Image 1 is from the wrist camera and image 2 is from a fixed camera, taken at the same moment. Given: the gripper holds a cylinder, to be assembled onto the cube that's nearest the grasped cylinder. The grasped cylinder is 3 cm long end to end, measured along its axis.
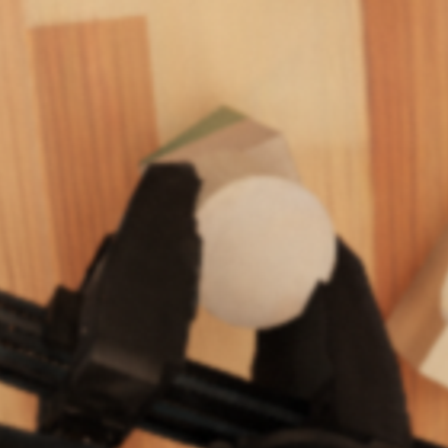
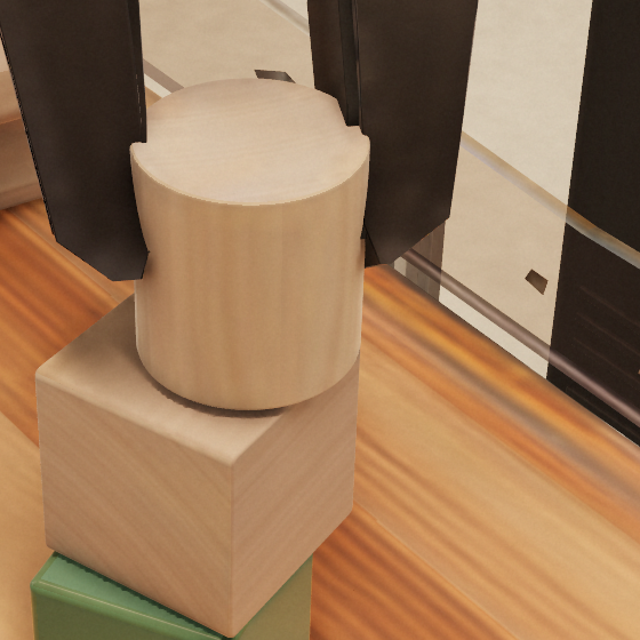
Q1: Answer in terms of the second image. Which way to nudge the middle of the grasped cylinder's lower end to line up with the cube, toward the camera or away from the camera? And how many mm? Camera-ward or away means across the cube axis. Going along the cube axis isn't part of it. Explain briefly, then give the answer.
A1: The second image: leading end at (248, 340), cube at (200, 352)
The first image: leading end at (223, 217), cube at (248, 225)
Let g be the gap along the axis, d the offset away from the second image's camera, and s the offset to the right in the second image
s ≈ 6.0 mm
In the second image it looks 1.5 mm out along the axis: 0.79 g + 0.61 d - 0.01 s = 1.5
In the first image it looks 2.3 mm across the axis (down is positive): 0.98 d + 0.21 s = 2.3
Solving: g = 1.2 mm, d = 1.1 mm
Answer: Toward, 1.1 mm
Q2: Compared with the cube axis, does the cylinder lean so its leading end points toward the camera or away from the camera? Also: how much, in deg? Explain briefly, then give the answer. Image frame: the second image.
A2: Leading end at (248, 340)
20 mm back along its center line: (249, 207)
If it were straight, that would be at (250, 206)
The difference has a component of 0.7 px toward the camera
At about 4.62 px/mm, that's 0.7 / 4.62 = 0.2 mm
Its tail end leans asin(0.2 / 20) = 1° that way, so its leading end points away from the camera
Answer: Away, 1°
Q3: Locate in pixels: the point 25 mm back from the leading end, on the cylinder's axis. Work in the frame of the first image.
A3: (254, 247)
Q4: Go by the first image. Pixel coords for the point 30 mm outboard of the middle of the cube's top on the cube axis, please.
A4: (288, 264)
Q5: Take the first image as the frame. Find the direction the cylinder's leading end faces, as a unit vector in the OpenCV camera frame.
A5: [-0.19, -0.26, 0.95]
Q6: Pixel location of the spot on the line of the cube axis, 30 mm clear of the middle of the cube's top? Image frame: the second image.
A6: (200, 148)
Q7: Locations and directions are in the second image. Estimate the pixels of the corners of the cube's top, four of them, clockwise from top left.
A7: (31, 369), (173, 258), (363, 336), (232, 461)
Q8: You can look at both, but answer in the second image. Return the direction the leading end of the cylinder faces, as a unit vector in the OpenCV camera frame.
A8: [-0.05, 0.83, 0.55]
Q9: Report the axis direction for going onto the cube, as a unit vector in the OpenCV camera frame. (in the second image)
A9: [-0.06, 0.84, 0.55]
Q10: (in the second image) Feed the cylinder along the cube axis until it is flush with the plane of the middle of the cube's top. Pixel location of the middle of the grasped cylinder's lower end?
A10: (248, 347)
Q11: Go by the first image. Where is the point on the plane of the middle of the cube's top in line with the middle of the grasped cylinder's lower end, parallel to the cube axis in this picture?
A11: (221, 215)
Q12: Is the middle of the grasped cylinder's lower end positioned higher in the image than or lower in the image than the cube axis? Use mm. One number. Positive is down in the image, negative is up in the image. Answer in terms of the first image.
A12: -2.3
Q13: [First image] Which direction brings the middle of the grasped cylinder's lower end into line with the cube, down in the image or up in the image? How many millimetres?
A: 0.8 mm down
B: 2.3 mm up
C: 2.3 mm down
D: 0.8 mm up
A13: C
